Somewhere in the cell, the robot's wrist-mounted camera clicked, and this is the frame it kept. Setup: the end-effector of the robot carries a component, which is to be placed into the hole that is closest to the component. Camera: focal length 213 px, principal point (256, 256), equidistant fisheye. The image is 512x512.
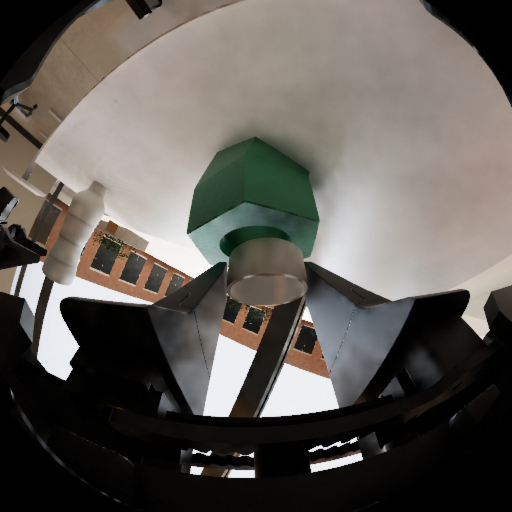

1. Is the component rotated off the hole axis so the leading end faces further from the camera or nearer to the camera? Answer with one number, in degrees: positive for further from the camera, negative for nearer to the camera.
6
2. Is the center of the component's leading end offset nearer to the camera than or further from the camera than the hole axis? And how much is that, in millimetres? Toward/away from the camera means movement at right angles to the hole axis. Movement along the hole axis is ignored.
nearer, 4.3 mm
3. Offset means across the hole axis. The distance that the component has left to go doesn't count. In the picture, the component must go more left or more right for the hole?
More left
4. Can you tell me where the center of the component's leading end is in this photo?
(266, 258)
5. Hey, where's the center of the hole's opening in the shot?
(255, 246)
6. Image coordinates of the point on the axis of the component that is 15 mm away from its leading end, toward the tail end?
(267, 284)
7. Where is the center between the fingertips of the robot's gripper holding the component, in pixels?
(261, 271)
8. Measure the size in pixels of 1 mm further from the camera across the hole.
0.9
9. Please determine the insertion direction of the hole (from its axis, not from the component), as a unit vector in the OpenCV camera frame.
[-0.03, -0.89, 0.45]
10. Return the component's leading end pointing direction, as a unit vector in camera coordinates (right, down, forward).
[0.00, -0.84, 0.54]
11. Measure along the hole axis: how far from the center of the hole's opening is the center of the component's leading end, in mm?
9.4 mm
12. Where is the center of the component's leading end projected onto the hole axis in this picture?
(256, 261)
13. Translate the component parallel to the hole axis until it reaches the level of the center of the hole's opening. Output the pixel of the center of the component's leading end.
(265, 242)
